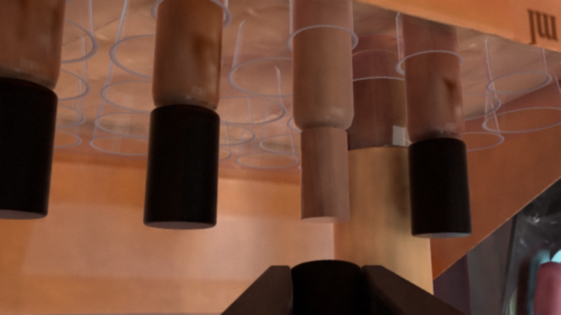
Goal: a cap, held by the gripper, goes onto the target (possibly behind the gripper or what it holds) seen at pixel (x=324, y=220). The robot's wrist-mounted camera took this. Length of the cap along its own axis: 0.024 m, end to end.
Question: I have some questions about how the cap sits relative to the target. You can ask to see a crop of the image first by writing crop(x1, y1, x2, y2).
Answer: crop(240, 115, 440, 315)
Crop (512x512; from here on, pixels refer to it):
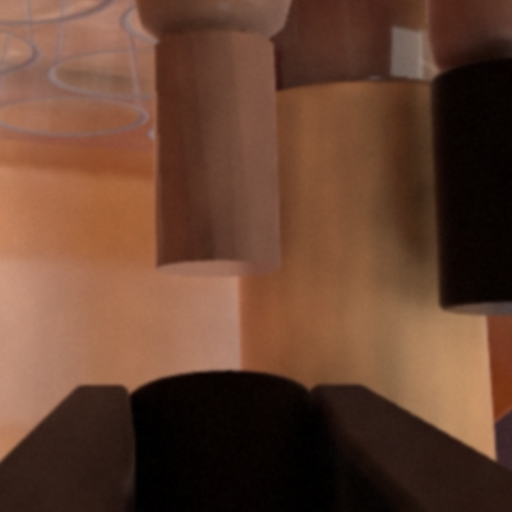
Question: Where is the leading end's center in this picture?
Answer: (218, 395)
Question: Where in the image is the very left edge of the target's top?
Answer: (154, 269)
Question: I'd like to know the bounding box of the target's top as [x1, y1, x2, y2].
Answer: [154, 260, 280, 277]
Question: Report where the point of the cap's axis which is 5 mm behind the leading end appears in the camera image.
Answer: (221, 458)
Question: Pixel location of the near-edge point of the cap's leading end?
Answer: (217, 367)
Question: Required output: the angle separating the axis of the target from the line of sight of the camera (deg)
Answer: 82 degrees
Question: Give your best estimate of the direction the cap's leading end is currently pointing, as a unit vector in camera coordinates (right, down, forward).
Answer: [-0.01, -0.88, 0.47]
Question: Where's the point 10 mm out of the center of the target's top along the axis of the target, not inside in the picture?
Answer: (219, 384)
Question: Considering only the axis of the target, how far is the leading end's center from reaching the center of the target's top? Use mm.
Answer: 11.3 mm
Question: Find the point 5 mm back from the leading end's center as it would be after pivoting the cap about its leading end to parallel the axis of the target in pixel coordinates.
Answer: (219, 460)
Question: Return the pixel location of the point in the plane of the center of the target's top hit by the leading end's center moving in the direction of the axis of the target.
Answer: (215, 254)
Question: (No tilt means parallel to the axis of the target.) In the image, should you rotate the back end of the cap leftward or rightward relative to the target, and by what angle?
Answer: Leftward, 2°
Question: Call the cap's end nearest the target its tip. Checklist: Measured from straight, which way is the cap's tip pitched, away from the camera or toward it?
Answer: The tip is pitched 14° away from the camera.
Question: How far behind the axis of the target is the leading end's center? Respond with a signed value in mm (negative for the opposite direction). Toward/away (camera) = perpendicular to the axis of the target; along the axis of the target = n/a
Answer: -9.5
